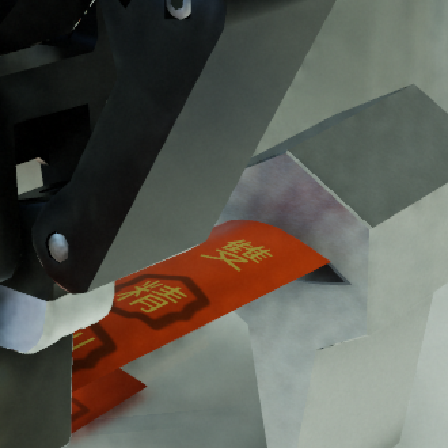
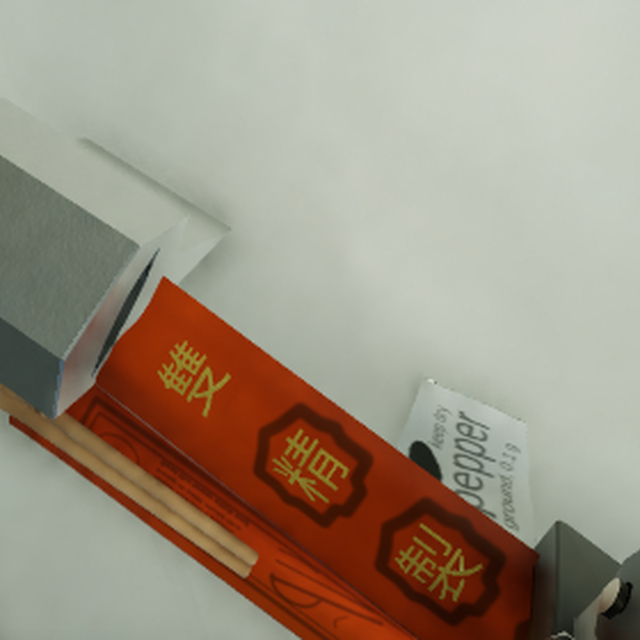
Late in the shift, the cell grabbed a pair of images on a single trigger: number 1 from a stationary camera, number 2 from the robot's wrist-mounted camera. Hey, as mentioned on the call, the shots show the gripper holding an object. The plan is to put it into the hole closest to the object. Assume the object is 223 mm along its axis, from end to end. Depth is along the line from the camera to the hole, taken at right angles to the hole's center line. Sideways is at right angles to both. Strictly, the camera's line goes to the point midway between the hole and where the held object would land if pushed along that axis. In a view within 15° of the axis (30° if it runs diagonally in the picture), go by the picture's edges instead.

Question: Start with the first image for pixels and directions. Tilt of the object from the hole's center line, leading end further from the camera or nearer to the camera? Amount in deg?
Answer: 2° nearer

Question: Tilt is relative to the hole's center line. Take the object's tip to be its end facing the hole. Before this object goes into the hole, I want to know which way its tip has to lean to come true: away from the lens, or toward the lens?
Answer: Away from the lens

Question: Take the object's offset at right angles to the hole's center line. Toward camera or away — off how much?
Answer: 4.2 mm toward the camera.

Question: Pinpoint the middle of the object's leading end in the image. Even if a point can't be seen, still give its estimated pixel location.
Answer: (280, 239)

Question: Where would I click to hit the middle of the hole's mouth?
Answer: (284, 258)

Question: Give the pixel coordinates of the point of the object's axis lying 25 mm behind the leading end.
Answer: (201, 276)

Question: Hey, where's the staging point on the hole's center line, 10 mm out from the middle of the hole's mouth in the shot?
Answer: (256, 274)

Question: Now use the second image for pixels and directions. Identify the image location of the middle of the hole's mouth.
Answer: (124, 313)

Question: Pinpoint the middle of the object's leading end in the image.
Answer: (125, 328)

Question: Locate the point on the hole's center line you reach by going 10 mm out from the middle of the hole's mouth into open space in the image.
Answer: (165, 341)

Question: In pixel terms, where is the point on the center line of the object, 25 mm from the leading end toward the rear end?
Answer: (230, 409)

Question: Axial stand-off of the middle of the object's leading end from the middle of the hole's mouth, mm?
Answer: 2.9 mm

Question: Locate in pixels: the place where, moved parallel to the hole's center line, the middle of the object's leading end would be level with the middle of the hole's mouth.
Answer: (113, 320)

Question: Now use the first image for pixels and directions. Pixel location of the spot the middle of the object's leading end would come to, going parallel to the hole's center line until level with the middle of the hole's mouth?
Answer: (288, 234)

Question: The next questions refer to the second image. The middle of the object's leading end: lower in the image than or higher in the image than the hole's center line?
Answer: Lower

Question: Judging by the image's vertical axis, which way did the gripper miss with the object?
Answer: Down

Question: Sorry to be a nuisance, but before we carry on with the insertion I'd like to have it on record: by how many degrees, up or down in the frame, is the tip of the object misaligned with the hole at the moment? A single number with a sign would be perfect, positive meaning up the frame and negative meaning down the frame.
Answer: +3°
